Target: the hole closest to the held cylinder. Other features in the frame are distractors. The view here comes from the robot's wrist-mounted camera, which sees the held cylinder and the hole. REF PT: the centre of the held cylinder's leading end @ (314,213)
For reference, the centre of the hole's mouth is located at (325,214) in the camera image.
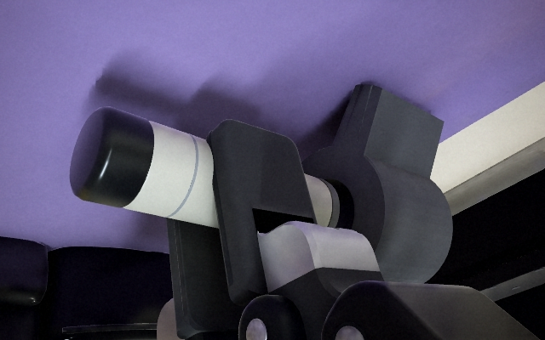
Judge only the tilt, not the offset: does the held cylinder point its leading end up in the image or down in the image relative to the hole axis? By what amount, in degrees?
Down, 3°

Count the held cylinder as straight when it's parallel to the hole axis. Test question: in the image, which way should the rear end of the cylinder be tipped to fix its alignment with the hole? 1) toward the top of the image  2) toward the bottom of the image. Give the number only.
2

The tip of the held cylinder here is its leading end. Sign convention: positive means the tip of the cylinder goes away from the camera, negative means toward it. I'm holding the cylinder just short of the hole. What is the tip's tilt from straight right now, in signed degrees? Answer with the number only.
-3

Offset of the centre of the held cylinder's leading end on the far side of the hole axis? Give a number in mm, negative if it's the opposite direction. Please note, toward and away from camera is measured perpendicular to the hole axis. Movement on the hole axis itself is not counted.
-2.7

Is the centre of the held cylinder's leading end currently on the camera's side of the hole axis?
Yes

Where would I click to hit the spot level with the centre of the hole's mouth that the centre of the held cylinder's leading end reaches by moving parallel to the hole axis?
(332,216)

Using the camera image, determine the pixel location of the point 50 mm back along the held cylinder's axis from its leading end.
(137,164)

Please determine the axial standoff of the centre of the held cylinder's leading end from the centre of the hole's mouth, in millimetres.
7.2 mm

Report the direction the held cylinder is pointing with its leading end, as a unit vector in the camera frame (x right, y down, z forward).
[0.75, 0.25, 0.61]

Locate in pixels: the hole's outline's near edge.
(353,219)
